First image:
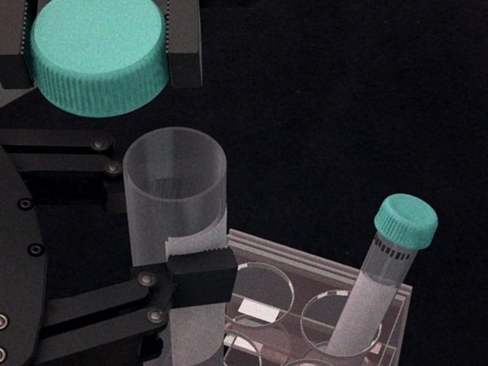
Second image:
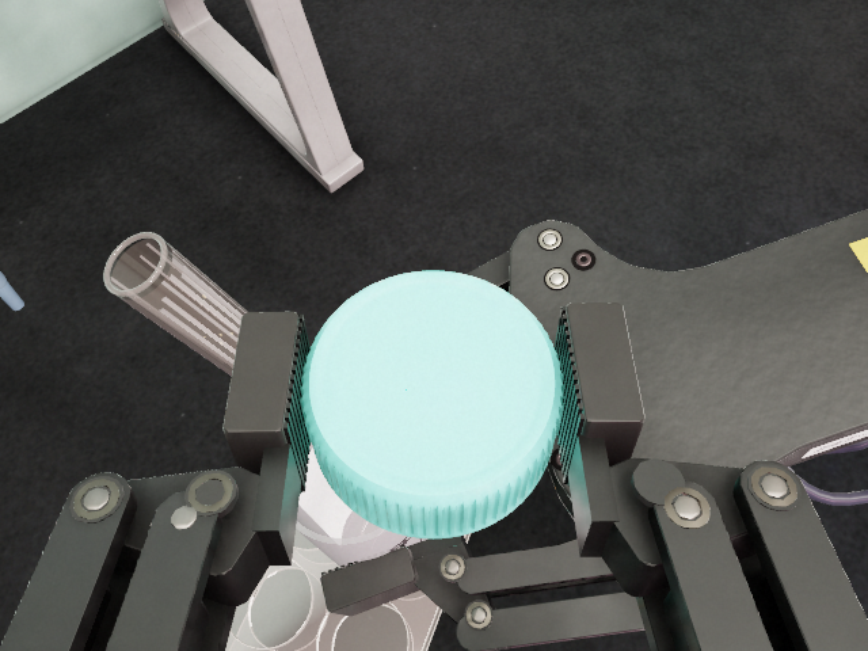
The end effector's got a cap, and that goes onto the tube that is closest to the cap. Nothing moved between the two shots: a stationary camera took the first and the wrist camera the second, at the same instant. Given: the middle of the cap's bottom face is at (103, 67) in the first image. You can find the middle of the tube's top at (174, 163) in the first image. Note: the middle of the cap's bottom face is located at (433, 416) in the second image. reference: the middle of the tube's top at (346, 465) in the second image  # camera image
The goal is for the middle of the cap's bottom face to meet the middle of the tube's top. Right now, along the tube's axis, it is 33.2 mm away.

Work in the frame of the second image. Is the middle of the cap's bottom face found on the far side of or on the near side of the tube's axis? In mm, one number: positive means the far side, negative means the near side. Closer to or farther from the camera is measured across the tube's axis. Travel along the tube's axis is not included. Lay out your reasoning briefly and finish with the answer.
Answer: The second image: leading end at (433, 416), tube at (346, 465)
The first image: leading end at (103, 67), tube at (174, 163)
Let g be the gap along the axis, d the offset away from the second image's camera, and s the offset to the right in the second image
s ≈ 15.3 mm
In the second image it looks 0.5 mm out along the axis: 0.29 g + 0.94 d - 0.18 s = 0.5
In the first image it looks 25.1 mm out along the axis: 0.68 g - 0.72 d - 0.15 s = 25.1
Solving: g = 33.1 mm, d = -6.8 mm
So: -6.8
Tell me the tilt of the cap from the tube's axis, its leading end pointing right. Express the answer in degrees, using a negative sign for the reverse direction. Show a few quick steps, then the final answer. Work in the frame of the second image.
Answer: Leading end at (433, 416)
10 mm back along its center line: (432, 387)
If it were straight, that would be at (431, 391)
The difference has a component of 2.3 px right
At about 7.72 px/mm, that's 2.3 / 7.72 = 0.3 mm
Its top leans asin(0.3 / 10) = 2° that way, so its leading end points left
So: -2
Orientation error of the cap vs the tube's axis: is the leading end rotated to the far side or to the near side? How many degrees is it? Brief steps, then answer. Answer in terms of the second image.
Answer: If it were straight, the cap would be seen about 19° from end-on
It's seen about 22° from end-on
Its top leans 22 - 19 = 3° to the far side, so its leading end points to the near side
So: 3 deg to the near side
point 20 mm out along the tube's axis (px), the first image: (171, 110)
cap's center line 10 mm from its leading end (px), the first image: (99, 38)
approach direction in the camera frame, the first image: [-0.01, 0.67, 0.74]
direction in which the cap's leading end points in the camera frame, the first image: [0.01, 0.62, 0.78]
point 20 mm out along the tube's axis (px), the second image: (330, 432)
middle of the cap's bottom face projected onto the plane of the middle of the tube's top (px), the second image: (437, 475)
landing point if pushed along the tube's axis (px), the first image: (113, 157)
